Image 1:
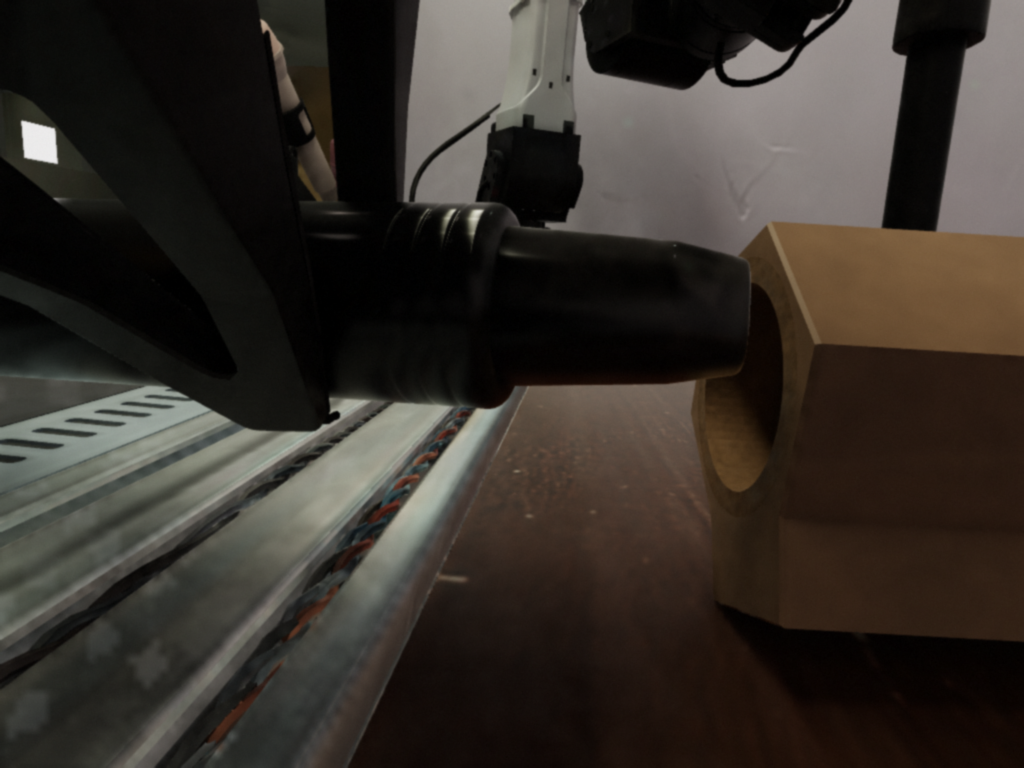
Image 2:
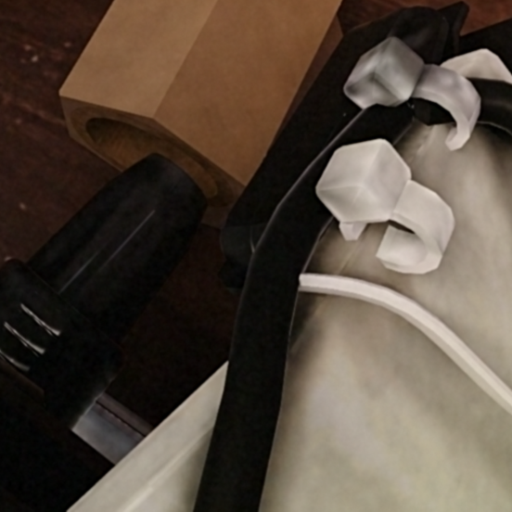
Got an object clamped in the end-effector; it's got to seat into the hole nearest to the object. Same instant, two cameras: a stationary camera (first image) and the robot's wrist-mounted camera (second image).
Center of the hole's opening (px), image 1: [737, 386]
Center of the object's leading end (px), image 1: [744, 317]
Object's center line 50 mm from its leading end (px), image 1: [419, 304]
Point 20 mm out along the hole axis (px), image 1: [617, 379]
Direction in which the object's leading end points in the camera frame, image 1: [0.97, 0.06, -0.22]
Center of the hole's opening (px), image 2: [150, 159]
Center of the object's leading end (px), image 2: [181, 177]
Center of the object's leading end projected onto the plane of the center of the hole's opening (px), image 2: [191, 159]
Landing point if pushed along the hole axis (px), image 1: [775, 319]

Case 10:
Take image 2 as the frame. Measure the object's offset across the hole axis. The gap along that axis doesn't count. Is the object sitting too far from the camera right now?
No

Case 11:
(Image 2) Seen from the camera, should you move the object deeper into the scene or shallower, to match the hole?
Deeper

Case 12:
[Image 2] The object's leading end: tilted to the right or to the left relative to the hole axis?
Right

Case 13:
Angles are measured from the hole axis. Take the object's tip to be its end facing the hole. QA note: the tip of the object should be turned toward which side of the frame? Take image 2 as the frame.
Left

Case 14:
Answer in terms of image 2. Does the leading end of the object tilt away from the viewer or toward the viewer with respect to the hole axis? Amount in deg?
Toward, 5°

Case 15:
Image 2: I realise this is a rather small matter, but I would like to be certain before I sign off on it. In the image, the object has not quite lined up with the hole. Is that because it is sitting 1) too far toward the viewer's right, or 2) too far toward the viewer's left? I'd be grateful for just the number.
1

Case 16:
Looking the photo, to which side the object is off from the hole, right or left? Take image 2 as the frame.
Right

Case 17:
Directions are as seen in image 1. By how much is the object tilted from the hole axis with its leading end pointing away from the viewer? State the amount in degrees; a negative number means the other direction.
-13

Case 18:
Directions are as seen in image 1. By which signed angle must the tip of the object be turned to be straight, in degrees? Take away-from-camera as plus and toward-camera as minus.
+13°
